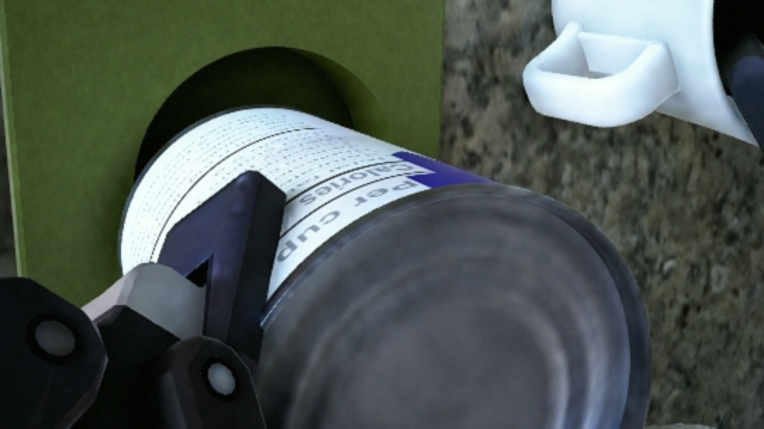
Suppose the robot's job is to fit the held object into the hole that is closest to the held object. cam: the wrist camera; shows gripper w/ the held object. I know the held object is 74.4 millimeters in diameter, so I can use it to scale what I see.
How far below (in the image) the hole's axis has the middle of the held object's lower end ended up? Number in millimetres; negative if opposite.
14
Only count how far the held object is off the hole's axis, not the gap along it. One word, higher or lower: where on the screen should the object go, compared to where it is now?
higher
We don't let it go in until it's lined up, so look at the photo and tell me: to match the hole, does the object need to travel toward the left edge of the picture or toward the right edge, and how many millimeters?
Toward the right edge, 7 mm
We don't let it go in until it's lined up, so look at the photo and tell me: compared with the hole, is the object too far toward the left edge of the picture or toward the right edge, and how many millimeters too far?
Toward the left edge, 7 mm
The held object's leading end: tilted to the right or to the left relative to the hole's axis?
Right
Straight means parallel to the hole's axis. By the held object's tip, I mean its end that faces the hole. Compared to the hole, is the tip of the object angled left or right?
Right.
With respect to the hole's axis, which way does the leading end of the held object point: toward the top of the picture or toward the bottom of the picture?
Down
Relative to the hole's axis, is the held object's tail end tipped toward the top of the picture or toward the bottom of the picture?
Up
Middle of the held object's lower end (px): [263, 240]
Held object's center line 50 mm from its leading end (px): [324, 298]
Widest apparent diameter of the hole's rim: 273 px
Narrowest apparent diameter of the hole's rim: 253 px
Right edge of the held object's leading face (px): [388, 221]
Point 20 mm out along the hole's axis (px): [301, 200]
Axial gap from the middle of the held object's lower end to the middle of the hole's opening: 6 mm
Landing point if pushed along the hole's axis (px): [256, 234]
